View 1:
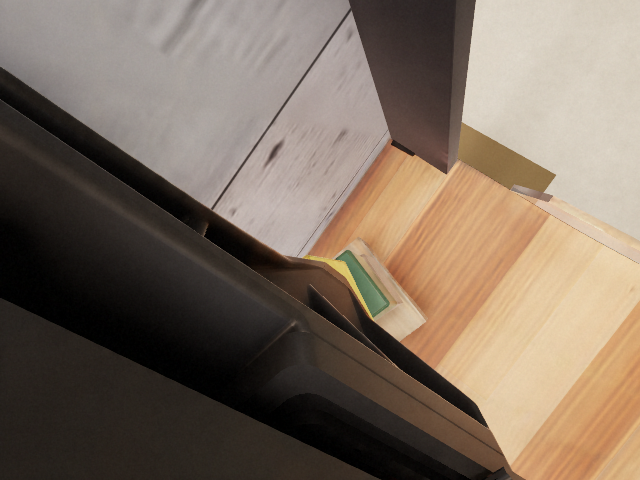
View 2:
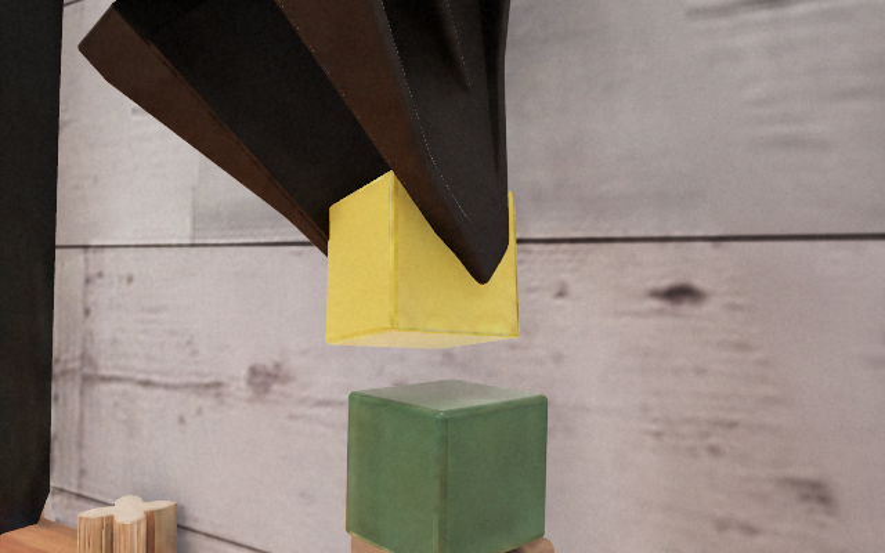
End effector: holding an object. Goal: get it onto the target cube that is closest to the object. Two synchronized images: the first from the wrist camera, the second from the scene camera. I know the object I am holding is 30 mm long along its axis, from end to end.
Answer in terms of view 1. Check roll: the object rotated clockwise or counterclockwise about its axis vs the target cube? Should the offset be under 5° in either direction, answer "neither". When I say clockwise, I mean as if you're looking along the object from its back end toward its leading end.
Clockwise
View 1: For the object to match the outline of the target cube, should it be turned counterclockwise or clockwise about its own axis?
Counterclockwise
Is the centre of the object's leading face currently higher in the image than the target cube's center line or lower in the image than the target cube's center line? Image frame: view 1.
Lower
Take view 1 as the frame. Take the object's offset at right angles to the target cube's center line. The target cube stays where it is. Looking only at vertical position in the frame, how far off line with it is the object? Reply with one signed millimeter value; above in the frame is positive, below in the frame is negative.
-5.5 mm
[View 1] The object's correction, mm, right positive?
1.9 mm
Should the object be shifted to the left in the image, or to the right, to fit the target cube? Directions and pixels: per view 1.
It should be shifted to the right.
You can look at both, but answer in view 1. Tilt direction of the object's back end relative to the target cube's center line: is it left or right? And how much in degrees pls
Left, 11°
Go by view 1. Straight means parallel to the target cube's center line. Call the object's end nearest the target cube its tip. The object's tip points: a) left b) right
b
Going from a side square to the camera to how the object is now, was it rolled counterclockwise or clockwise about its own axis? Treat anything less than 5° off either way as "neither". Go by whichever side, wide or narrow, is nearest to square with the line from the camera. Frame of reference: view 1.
Counterclockwise
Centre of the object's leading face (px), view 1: (331, 309)
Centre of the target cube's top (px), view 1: (342, 295)
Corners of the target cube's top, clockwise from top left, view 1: (297, 288), (347, 247), (391, 304), (336, 345)
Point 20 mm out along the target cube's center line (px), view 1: (329, 295)
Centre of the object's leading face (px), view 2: (420, 341)
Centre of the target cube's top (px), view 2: (448, 392)
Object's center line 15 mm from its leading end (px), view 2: (419, 268)
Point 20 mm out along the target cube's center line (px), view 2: (449, 292)
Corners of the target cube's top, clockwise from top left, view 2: (344, 390), (452, 377), (552, 394), (441, 413)
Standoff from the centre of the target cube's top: 10.0 mm
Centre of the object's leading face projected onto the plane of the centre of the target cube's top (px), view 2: (419, 391)
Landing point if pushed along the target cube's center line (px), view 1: (338, 309)
